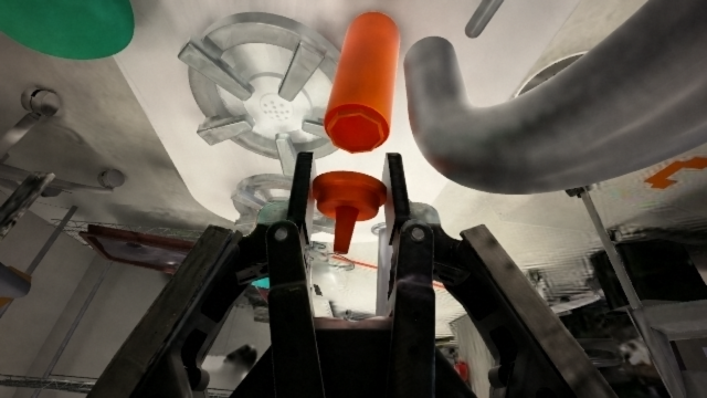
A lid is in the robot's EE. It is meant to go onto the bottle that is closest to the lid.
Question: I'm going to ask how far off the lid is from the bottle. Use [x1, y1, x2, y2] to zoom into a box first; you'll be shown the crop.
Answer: [250, 60, 470, 280]
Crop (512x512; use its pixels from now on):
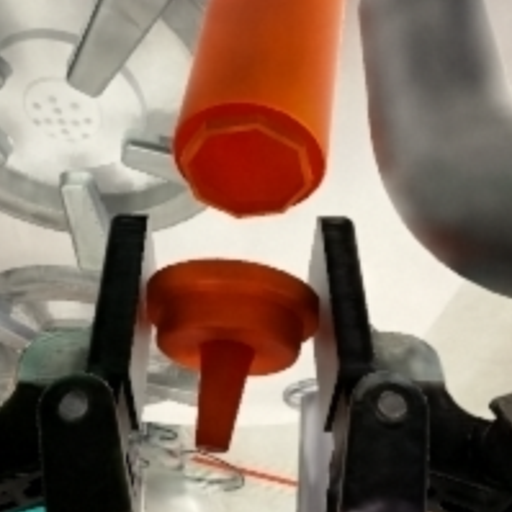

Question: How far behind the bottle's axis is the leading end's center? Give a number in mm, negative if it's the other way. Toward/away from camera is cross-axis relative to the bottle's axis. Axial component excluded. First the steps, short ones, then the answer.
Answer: Leading end at [233, 298], bottle at [245, 175]
Gap along the axis ≈ 31.5 mm
Pushed straight on, it lands at [244, 183]
Its miss has a component of 8.6 px away from the viewer
Scale that way ≈ 3.22 px/mm
Offset = 8.6 / 3.22 = 2.7 mm
=> 2.7

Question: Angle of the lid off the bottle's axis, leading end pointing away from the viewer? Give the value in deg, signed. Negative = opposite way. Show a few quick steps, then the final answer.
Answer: If it were straight, the lid would be seen about 55° from end-on
It's seen about 64° from end-on
Its tail end leans 64 - 55 = 9° away from the viewer, so its leading end points toward the viewer
=> -9

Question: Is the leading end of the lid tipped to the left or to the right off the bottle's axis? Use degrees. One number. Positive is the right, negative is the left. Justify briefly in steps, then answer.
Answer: Leading end at [233, 298]
30 mm back along its center line: [221, 445]
If it were straight, that would be at [218, 437]
The difference has a component of 3.3 px to the right
At about 5.58 px/mm, that's 3.3 / 5.58 = 0.6 mm
Its tail end leans asin(0.6 / 30) = 1° that way, so its leading end points to the left
=> -1
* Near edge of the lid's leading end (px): [237, 254]
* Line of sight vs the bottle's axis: 45°
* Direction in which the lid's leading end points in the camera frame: [0.07, -0.91, 0.40]
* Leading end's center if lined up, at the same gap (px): [234, 290]
